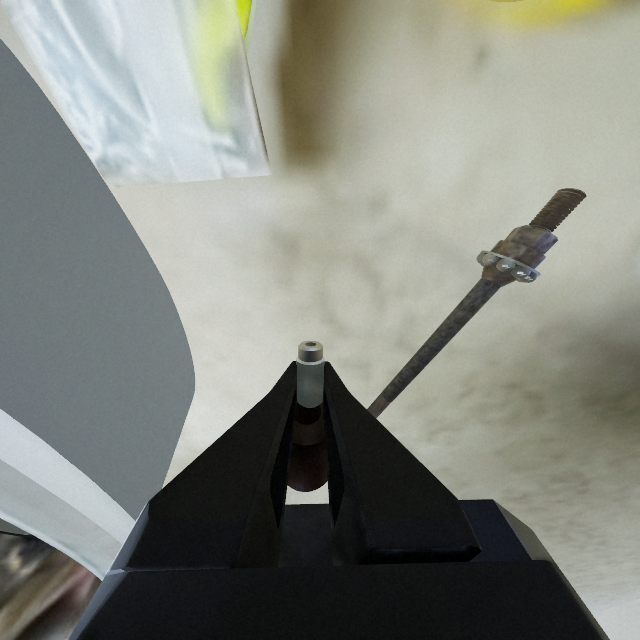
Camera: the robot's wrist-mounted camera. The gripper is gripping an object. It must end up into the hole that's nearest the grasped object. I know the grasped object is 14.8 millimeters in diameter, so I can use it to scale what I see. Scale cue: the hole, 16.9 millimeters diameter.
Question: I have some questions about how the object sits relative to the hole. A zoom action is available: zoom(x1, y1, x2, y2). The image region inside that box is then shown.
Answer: zoom(220, 320, 360, 460)
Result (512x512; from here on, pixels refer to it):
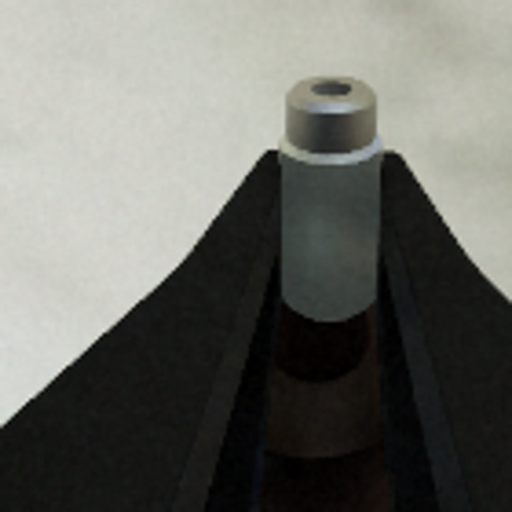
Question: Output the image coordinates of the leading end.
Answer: (329, 297)
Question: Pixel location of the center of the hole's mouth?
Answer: (318, 332)
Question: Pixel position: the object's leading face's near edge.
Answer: (329, 329)
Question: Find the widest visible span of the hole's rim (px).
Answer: 107 px
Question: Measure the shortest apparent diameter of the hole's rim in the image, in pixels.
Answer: 92 px
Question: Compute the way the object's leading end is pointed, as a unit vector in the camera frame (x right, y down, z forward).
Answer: [-0.02, 0.97, 0.23]
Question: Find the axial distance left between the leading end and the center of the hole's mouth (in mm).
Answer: 8.3 mm
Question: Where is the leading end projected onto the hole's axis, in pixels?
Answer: (318, 295)
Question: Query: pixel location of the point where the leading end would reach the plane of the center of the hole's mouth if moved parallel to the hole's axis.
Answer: (328, 334)
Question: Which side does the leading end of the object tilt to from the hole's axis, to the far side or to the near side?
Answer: near side
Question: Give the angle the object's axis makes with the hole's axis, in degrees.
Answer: 12.8°
